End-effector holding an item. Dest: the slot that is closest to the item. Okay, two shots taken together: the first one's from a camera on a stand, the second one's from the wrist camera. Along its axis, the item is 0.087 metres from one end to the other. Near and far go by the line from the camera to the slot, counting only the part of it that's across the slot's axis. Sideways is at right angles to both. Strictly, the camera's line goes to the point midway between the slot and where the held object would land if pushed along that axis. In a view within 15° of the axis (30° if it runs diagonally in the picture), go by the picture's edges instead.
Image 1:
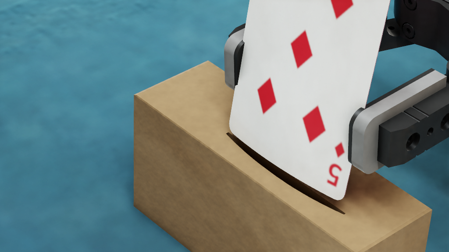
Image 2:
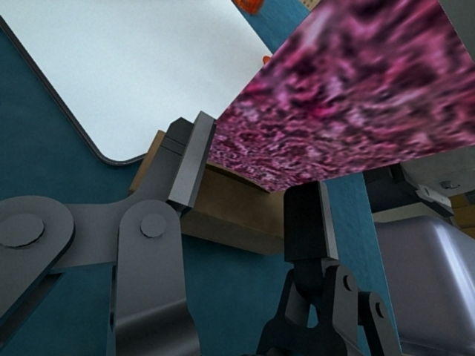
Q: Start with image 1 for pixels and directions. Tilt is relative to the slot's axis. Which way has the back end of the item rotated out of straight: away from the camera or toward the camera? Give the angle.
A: Away from the camera, 10°

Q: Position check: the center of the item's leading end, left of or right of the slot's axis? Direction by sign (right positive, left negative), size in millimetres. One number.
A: 0

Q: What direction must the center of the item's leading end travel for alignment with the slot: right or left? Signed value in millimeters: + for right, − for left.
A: 0

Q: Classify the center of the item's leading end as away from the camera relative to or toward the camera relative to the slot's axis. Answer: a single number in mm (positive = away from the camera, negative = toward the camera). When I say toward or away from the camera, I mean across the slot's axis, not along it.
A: 0

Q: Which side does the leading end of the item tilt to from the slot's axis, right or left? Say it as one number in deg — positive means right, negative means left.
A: -6

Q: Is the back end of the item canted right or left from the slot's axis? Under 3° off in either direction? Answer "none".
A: Right

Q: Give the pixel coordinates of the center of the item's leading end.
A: [280, 165]

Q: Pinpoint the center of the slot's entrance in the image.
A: [280, 173]

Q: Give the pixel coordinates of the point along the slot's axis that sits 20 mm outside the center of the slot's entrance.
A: [284, 126]

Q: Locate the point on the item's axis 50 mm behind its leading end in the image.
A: [308, 30]

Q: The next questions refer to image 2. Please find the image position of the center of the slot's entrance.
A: [231, 175]

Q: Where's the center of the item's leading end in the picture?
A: [234, 172]

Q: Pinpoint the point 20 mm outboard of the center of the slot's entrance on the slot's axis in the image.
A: [250, 159]

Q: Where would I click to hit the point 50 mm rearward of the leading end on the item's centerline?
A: [304, 139]

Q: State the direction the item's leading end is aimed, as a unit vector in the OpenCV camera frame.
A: [-0.49, 0.20, 0.85]

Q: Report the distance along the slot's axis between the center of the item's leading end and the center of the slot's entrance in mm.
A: 3 mm

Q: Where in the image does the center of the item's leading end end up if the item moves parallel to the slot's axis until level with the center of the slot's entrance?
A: [231, 175]

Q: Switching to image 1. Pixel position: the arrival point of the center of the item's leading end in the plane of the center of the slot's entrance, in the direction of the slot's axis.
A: [279, 173]
